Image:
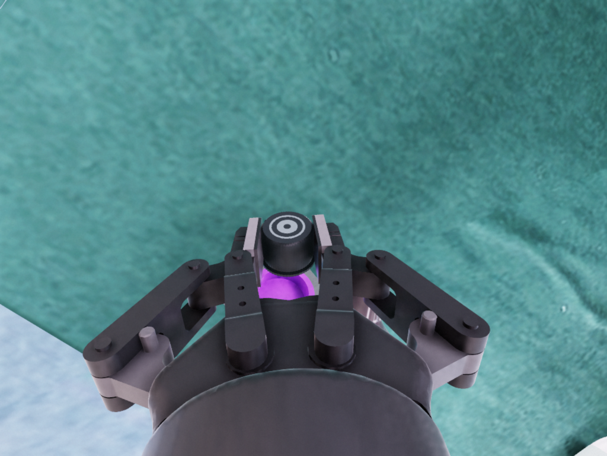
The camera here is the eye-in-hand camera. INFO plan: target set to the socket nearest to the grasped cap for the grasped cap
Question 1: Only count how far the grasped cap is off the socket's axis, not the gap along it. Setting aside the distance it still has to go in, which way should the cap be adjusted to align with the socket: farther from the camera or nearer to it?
Farther
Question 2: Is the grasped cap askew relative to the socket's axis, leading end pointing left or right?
Right
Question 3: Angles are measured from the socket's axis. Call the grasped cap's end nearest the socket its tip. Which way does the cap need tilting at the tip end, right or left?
Left
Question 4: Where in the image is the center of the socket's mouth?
(284, 290)
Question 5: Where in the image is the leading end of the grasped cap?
(288, 256)
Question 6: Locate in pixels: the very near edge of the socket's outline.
(277, 311)
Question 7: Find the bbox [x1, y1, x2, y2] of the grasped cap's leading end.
[260, 237, 316, 277]
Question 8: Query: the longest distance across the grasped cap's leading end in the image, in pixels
56 px
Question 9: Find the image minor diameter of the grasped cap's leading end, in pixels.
40 px
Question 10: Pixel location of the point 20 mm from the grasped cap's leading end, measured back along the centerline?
(287, 229)
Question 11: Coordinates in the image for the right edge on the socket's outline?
(308, 298)
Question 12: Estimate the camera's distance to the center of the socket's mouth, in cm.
23.0 cm
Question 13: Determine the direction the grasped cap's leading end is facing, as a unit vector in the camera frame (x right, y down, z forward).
[0.00, 0.76, 0.65]
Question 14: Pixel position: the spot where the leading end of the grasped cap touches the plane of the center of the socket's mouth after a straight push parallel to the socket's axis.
(277, 290)
